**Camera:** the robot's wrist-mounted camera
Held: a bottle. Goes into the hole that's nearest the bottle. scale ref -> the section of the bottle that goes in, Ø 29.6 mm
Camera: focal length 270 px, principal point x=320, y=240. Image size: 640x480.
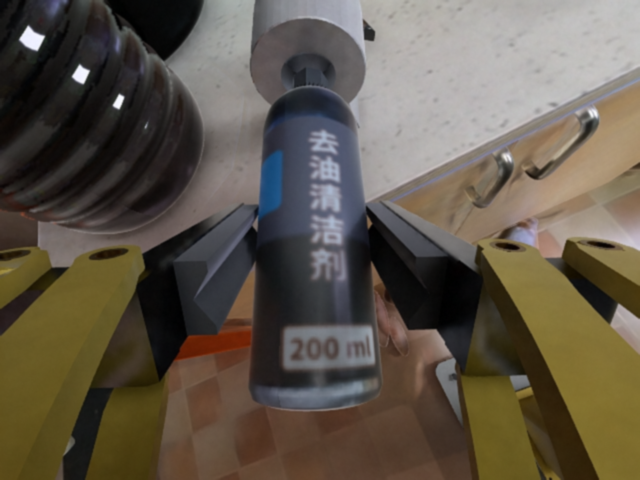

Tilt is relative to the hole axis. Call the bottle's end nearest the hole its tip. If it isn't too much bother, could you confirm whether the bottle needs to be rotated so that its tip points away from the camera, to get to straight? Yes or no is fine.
No
